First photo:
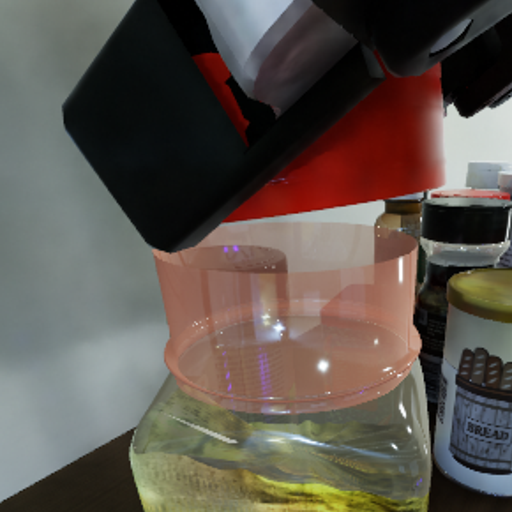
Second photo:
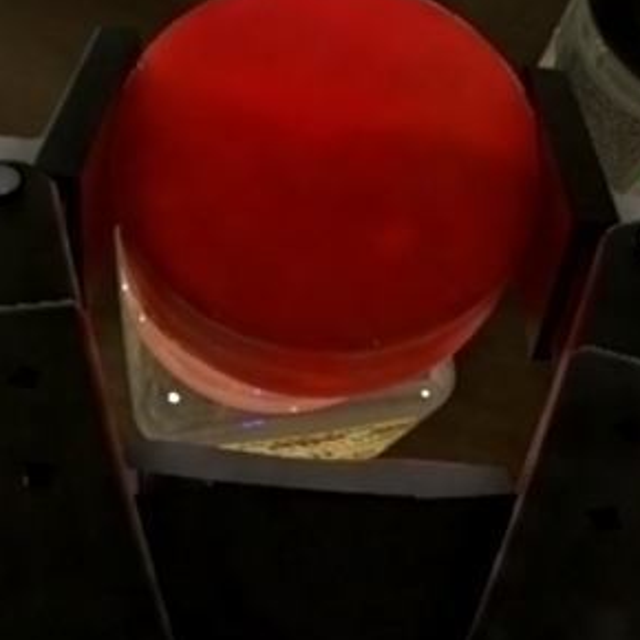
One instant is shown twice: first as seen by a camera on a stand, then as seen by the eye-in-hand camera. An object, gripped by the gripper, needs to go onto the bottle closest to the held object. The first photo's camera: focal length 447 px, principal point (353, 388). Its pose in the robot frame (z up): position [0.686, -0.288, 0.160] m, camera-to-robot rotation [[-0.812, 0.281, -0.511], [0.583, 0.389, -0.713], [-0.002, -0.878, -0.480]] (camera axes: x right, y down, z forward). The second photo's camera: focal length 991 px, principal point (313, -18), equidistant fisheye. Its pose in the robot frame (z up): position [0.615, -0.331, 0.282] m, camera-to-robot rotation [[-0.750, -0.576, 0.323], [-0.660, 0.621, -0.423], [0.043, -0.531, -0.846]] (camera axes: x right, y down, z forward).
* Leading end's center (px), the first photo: (300, 204)
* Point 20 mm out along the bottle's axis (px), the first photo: (288, 233)
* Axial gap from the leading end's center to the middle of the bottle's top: 24.4 mm
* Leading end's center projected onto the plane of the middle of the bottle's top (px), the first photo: (306, 324)
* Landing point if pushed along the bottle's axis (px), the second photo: (311, 258)
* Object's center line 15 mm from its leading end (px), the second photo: (327, 157)
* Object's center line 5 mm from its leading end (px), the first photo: (295, 176)
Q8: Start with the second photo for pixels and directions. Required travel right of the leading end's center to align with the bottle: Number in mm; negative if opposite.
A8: -5.3
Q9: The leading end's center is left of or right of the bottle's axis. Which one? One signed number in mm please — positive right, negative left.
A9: 5.3
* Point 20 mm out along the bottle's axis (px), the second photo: (280, 214)
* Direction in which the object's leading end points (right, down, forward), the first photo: [0.13, 0.90, 0.43]
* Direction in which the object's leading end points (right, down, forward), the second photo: [-0.07, 0.64, 0.76]
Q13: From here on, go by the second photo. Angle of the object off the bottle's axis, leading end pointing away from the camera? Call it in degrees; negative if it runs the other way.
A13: -7.9
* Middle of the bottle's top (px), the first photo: (295, 333)
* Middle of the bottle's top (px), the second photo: (279, 253)
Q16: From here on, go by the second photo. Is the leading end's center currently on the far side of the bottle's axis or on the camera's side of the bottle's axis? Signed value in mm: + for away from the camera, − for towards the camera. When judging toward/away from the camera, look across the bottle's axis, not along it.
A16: -0.3
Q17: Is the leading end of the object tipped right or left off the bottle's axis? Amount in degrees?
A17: 0.9 degrees left
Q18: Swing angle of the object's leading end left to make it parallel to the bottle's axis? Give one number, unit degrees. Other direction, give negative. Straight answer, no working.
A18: -0.9
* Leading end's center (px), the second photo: (318, 210)
